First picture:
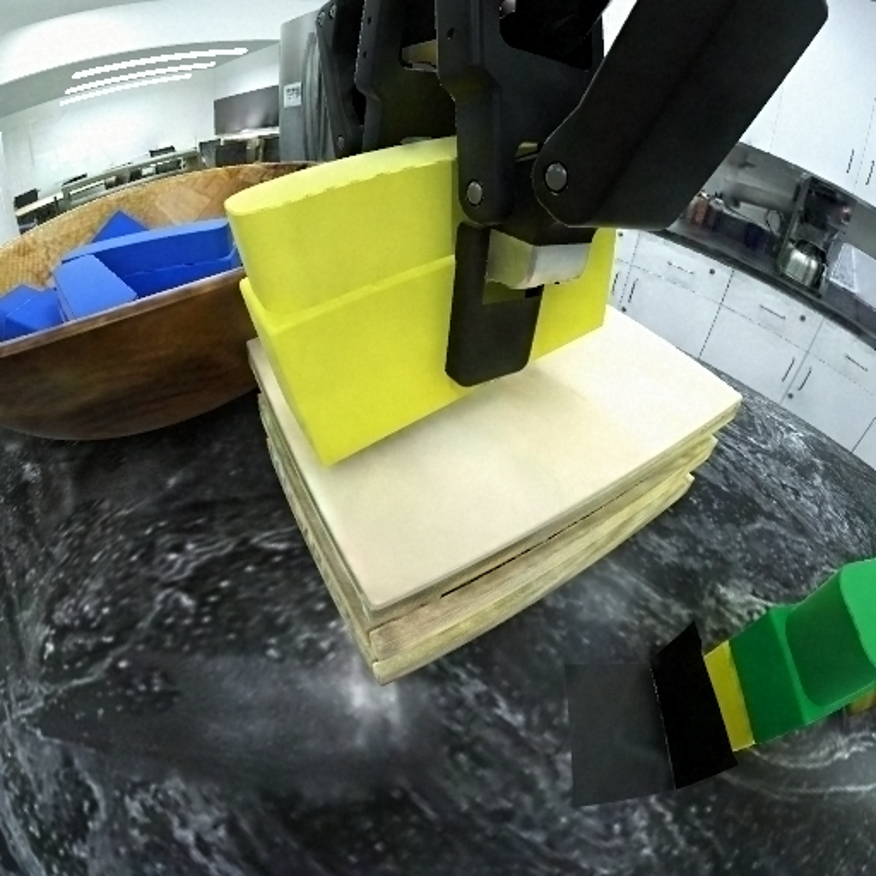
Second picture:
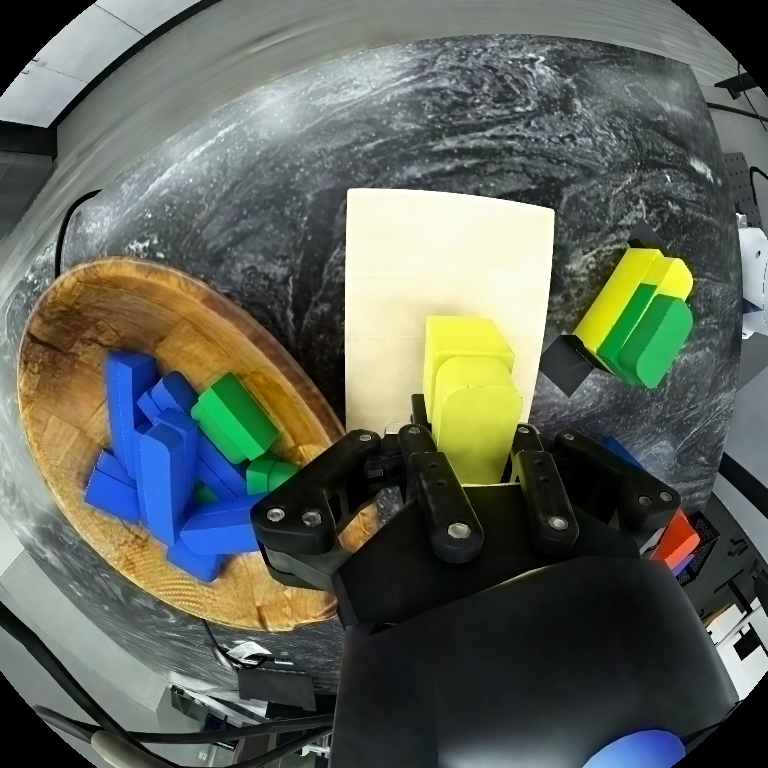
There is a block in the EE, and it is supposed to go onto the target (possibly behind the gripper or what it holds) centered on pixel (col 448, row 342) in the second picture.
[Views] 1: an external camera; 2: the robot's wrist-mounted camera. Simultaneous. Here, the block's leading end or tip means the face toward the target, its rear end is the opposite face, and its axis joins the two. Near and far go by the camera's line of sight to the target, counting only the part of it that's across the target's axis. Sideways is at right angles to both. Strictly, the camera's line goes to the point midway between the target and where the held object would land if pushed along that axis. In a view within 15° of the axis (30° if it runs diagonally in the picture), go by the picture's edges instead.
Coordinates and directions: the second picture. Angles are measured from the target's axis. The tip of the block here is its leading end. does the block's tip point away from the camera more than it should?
no
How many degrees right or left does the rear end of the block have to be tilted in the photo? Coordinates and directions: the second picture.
5.6° right.
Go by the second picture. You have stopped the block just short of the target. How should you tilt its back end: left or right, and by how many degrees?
Right, 5.6°
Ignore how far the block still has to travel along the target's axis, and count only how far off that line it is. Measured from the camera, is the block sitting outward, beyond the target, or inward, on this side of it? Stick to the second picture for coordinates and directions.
Outward
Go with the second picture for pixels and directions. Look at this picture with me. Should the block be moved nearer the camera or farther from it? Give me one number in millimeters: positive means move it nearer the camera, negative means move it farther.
+26.9 mm
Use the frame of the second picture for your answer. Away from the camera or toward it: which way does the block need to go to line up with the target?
toward
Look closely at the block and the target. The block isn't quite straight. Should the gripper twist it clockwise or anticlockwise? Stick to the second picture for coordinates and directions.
clockwise
